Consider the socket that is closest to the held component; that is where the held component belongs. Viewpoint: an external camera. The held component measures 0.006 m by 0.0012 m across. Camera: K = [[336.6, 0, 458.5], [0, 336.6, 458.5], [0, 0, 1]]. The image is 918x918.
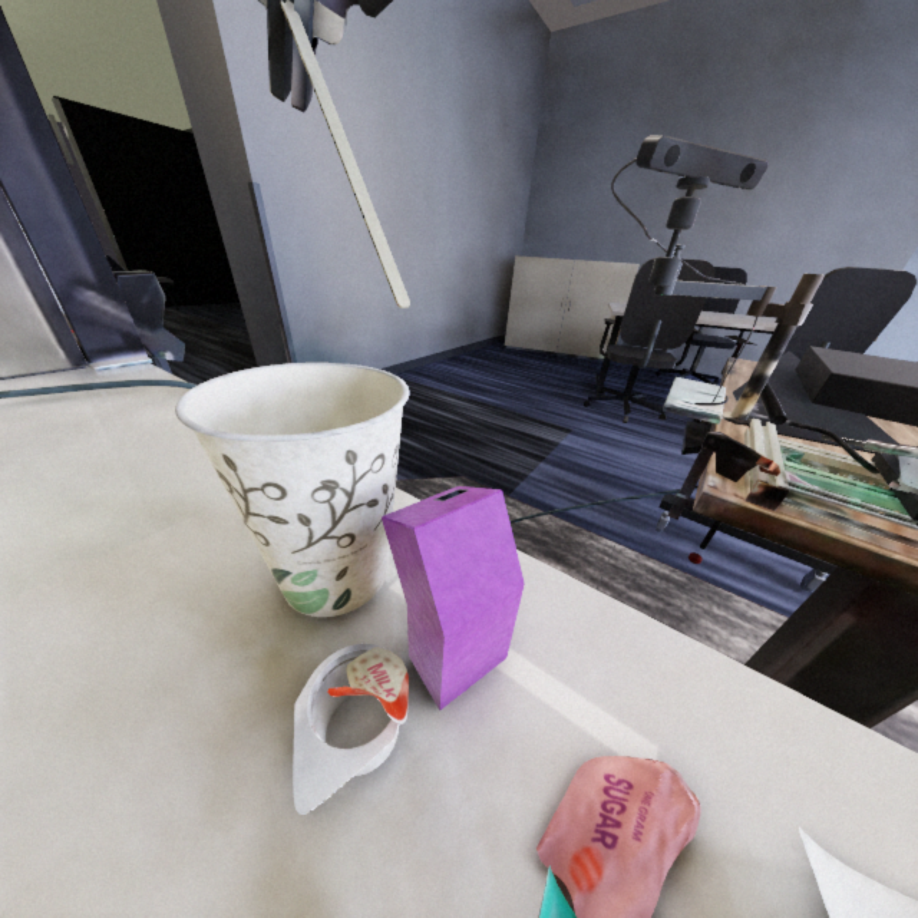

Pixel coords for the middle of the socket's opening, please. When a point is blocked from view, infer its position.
(451, 494)

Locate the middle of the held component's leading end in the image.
(405, 307)

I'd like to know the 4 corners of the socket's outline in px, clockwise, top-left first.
(435, 499), (458, 489), (467, 490), (444, 500)

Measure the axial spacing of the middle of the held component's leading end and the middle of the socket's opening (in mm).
79 mm

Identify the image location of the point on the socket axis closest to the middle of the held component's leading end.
(402, 306)

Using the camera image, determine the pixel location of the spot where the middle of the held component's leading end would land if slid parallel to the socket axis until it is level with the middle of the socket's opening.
(453, 493)

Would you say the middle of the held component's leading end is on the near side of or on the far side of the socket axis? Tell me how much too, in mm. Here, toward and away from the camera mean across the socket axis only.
Unclear from this view: probably between 5 mm to the near side and 7 mm to the far side. A closer look or another angle would help.

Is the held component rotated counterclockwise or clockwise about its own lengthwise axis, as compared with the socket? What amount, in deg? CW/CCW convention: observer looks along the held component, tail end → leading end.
Can't tell exactly from this view: probably between 15 deg clockwise and 30 deg counterclockwise. I'd look again from closer, or from another side.

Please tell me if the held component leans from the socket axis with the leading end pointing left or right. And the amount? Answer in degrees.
right, 6 deg

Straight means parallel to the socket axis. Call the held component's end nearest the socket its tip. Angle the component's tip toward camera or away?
away

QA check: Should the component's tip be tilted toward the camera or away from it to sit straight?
The tip should be tilted 9° away from the camera.

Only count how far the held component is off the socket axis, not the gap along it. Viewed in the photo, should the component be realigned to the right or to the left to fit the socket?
Left
